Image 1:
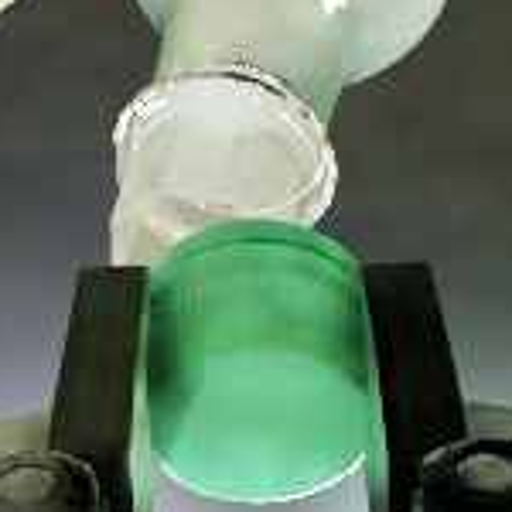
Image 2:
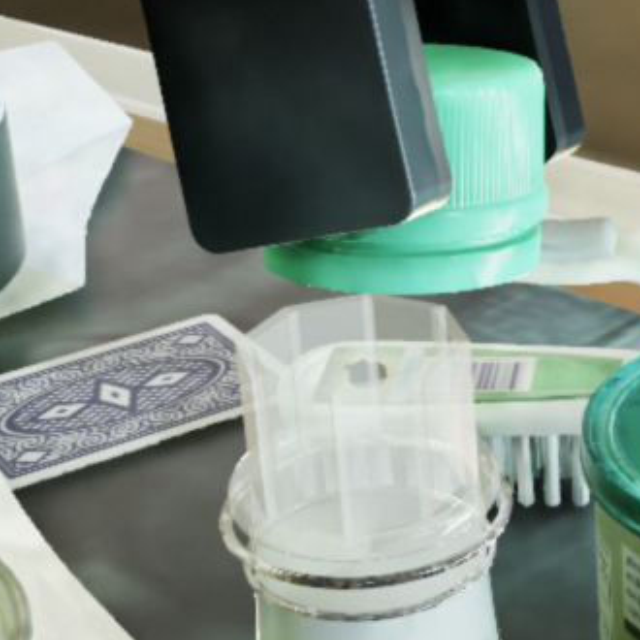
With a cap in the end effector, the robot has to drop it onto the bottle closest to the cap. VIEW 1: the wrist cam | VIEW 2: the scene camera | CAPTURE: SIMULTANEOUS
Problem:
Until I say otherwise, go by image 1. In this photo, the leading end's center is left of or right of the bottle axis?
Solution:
Right
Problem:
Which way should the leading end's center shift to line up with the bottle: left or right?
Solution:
Left
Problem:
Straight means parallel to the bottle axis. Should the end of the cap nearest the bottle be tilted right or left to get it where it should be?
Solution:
right
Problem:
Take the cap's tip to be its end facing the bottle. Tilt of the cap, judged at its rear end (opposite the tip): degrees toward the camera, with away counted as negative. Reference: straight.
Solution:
3°
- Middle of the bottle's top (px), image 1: [197, 257]
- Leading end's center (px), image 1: [256, 305]
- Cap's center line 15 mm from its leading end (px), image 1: [258, 404]
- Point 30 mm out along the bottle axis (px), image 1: [140, 458]
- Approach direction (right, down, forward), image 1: [0.16, -0.66, 0.73]
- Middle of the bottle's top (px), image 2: [351, 341]
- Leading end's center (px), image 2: [401, 260]
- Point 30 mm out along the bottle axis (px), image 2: [322, 14]
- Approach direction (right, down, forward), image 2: [0.06, 0.92, 0.38]
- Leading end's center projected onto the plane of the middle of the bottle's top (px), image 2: [405, 309]
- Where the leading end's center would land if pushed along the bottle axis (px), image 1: [263, 274]
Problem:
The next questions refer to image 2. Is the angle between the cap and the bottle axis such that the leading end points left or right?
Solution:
Left
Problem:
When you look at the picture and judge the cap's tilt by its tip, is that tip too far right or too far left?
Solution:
The tip is too far left.
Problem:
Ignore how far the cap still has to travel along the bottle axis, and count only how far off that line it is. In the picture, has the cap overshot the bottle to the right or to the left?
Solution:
It has overshot to the right.
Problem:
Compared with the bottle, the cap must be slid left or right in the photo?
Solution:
Left
